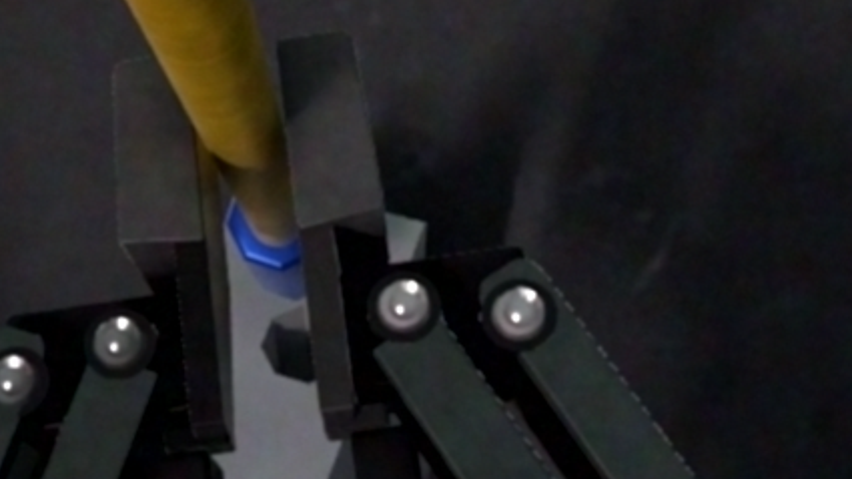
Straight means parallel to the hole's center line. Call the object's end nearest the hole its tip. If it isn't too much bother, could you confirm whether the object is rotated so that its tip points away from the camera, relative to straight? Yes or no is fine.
Yes
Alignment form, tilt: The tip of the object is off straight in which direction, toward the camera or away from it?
The tip is off straight by 25° away from the camera.
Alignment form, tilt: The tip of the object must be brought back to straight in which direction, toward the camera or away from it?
The tip must be brought back 25° toward the camera.
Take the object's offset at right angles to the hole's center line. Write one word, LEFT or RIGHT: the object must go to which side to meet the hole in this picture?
RIGHT
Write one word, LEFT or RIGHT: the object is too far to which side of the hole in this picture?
LEFT
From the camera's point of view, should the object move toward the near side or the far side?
Toward the near side.
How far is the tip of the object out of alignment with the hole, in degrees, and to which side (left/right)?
2 degrees, right
